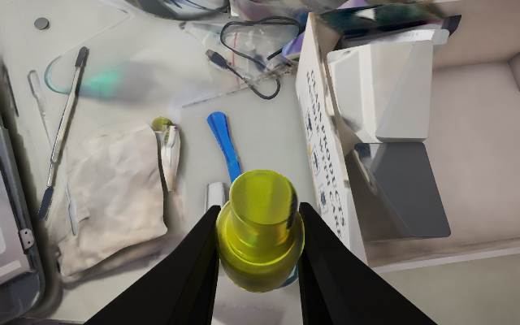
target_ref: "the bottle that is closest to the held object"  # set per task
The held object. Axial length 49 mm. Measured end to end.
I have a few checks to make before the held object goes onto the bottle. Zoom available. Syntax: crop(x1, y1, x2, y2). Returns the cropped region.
crop(130, 125, 330, 325)
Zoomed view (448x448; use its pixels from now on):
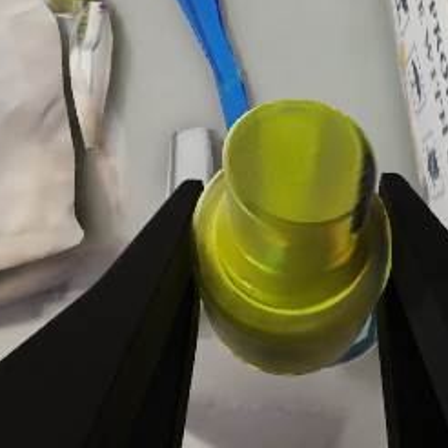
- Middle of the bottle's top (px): [325, 303]
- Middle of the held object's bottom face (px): [286, 284]
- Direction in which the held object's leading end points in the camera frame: [-0.04, 0.52, 0.86]
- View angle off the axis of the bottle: 4°
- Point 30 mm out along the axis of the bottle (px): [336, 307]
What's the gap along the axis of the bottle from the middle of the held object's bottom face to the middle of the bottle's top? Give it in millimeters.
Hard to tell from nearly end-on: about 14 to 29 mm. A side view would settle it.
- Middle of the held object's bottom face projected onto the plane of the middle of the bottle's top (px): [285, 284]
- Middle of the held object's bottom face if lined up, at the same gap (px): [334, 307]
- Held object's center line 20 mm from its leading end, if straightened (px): [286, 283]
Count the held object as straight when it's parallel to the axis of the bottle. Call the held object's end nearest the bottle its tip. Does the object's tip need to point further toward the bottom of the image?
No
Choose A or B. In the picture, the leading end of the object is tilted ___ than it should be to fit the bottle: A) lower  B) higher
A
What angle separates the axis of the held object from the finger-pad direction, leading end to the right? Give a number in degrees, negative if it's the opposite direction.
-1
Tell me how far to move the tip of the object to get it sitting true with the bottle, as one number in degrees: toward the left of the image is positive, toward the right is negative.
-2°
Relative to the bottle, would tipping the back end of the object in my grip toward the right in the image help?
No
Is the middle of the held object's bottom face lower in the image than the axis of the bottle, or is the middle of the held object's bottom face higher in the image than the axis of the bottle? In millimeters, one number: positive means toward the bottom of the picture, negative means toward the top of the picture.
-4
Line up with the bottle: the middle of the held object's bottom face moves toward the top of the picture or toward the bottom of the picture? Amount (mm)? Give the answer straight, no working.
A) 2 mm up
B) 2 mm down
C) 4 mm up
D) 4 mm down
D
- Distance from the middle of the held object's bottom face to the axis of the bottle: 9 mm
